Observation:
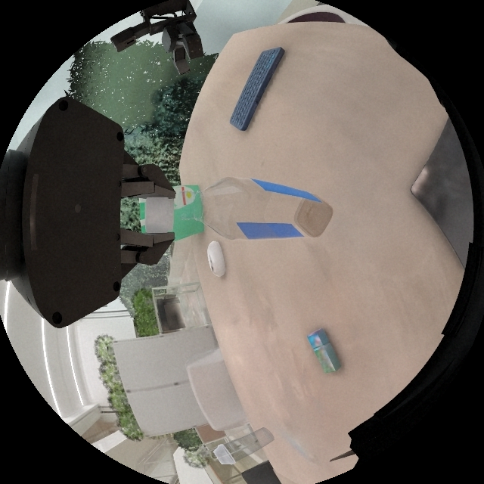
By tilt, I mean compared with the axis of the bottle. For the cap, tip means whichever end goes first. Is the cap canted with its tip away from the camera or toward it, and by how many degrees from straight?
Tip toward the camera, 4°
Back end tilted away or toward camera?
away
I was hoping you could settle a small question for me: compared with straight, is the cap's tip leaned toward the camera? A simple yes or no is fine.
Yes
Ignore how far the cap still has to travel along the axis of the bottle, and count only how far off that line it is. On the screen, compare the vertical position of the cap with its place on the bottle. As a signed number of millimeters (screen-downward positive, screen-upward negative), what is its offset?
+9.1 mm
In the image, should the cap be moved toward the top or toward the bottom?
Top
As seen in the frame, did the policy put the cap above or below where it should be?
Below
